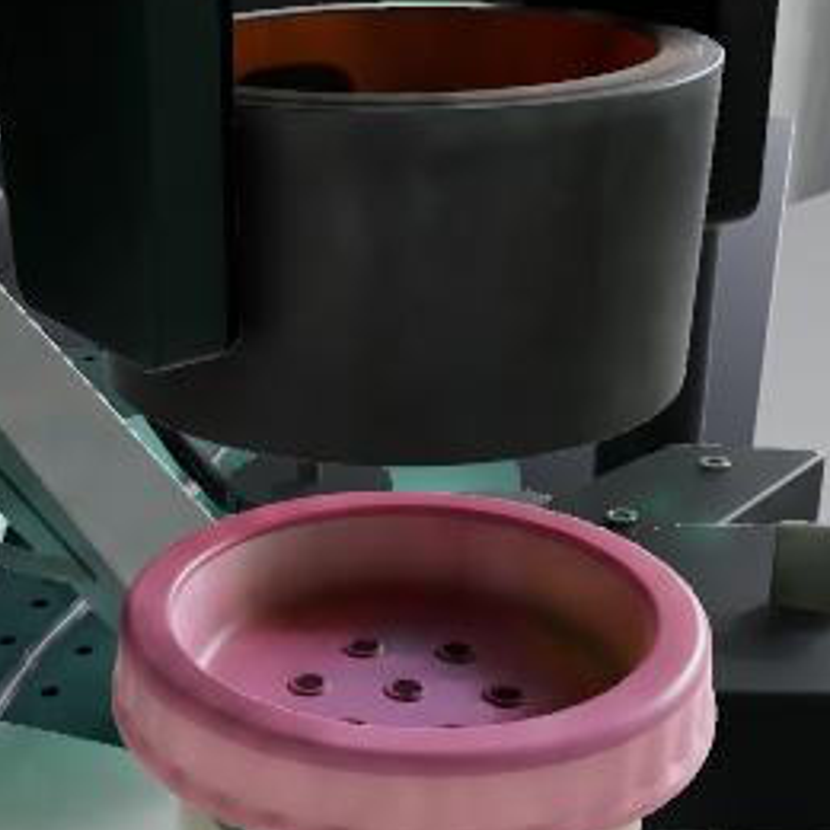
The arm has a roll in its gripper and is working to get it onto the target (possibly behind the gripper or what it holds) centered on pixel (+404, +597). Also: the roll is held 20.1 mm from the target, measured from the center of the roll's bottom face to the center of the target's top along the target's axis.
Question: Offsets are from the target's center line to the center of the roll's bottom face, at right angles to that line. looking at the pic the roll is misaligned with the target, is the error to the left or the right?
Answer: to the left

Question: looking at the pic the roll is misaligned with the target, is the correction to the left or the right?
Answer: to the right

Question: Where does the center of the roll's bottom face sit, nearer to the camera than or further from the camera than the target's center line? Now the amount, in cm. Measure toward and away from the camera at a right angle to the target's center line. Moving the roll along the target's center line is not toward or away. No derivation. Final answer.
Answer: 0.33 cm further

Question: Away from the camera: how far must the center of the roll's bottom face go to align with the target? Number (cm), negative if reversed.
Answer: -0.33

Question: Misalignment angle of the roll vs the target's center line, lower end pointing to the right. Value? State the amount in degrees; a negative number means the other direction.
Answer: -1

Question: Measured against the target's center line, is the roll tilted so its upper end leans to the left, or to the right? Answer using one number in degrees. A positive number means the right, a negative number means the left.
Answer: +1

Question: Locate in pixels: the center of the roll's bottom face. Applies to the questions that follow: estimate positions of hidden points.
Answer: [387, 361]

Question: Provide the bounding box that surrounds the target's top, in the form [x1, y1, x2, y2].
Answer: [120, 484, 707, 752]

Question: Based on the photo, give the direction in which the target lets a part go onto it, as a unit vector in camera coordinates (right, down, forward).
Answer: [0.06, 0.91, 0.42]

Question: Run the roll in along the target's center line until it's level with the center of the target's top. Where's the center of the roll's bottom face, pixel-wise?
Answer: [386, 580]

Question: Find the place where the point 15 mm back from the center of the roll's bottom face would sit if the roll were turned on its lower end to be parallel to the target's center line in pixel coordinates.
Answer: [388, 180]
